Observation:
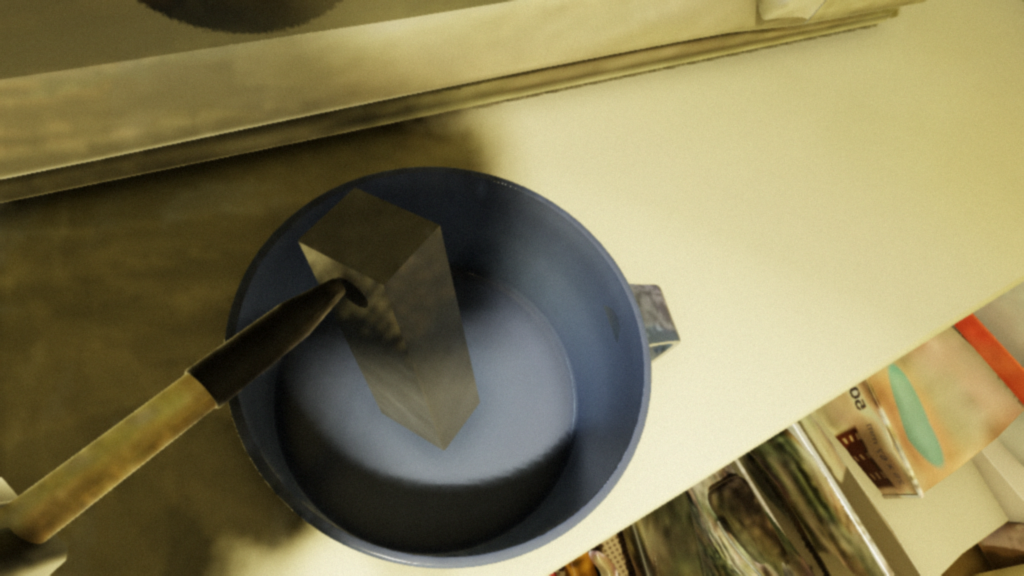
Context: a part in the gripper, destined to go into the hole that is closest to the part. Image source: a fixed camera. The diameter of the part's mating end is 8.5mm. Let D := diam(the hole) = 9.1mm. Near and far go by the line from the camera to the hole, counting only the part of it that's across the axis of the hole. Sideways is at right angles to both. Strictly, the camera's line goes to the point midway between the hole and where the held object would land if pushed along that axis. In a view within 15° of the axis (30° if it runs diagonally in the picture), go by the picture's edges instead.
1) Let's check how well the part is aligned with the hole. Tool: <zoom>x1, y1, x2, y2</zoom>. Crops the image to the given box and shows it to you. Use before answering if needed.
<zoom>150, 200, 390, 440</zoom>
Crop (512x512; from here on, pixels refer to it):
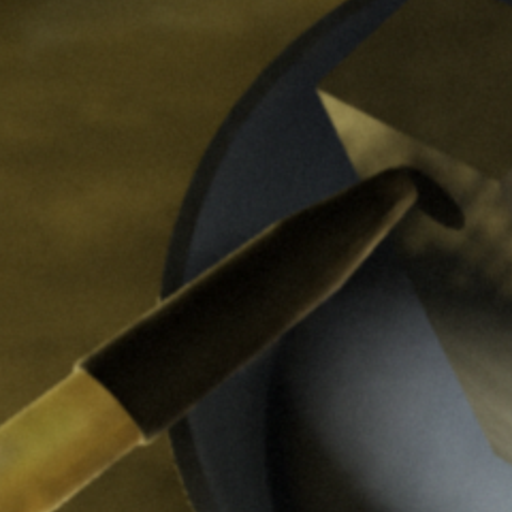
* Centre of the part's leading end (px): x=404, y=182
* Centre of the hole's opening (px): x=429, y=197
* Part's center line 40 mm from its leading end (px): x=45, y=454
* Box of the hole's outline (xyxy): [394, 165, 465, 229]
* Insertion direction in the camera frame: [0.54, -0.68, 0.49]
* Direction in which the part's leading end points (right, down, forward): [0.59, -0.56, 0.58]
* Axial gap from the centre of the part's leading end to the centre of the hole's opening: 1.5 mm
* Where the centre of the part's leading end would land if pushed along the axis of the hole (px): x=414, y=172

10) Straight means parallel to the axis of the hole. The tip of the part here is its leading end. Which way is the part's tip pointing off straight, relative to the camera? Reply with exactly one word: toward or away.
away

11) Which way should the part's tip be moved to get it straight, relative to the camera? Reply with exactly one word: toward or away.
toward

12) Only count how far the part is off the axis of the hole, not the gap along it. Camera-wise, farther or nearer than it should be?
Nearer

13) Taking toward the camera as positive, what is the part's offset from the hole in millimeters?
2.3 mm
